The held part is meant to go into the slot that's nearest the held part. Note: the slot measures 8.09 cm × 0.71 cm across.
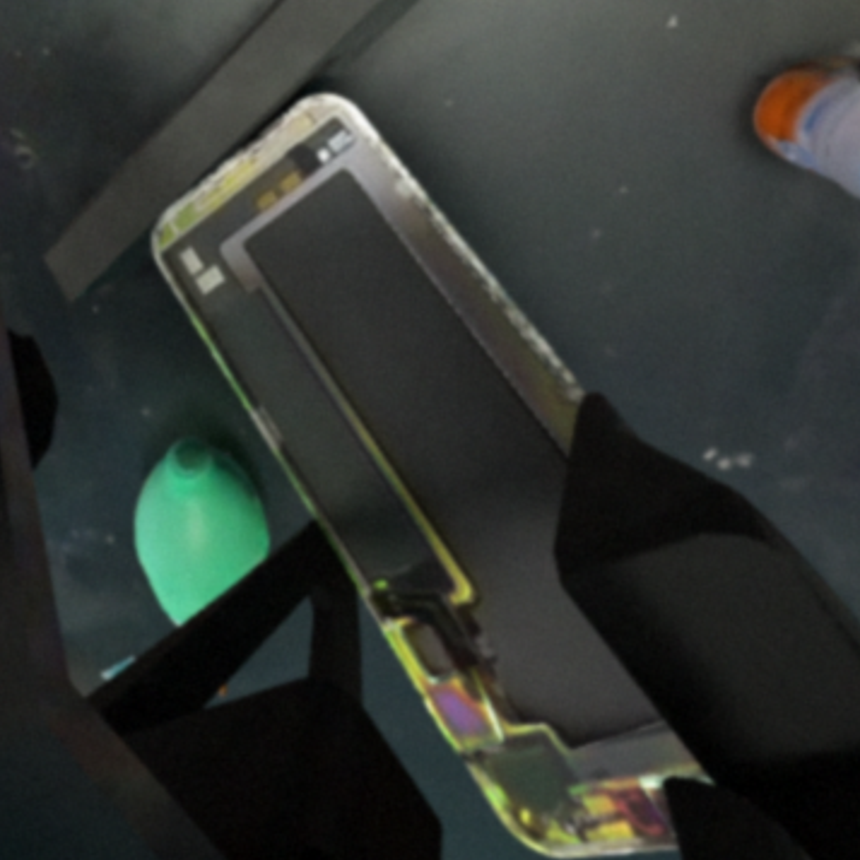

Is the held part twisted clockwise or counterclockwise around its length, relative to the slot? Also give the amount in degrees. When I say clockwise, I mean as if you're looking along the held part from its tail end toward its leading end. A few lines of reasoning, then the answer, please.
Across its leading end, its midline runs from (156, 216) to (308, 93)
Matched to the slot, that would run from (156, 216) to (308, 93)
So it's rolled about 0°
Answer: 0°
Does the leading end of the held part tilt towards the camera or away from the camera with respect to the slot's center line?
Towards
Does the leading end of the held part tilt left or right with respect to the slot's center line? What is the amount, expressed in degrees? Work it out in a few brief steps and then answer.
Leading end at (227, 159)
50 mm back along its center line: (335, 320)
If it were straight, that would be at (346, 314)
The difference has a component of 12.8 px left
At about 3.95 px/mm, that's 12.8 / 3.95 = 3.2 mm
Its tail end leans asin(3.2 / 50) = 4° that way, so its leading end points right
Answer: Right, 4°
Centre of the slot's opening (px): (241, 148)
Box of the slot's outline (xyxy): [154, 53, 342, 229]
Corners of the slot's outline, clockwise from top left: (154, 229), (334, 53), (342, 54), (166, 224)
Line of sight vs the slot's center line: 78°
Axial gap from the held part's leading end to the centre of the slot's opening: 2.1 mm
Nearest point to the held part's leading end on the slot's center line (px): (246, 153)
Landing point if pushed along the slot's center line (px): (222, 153)
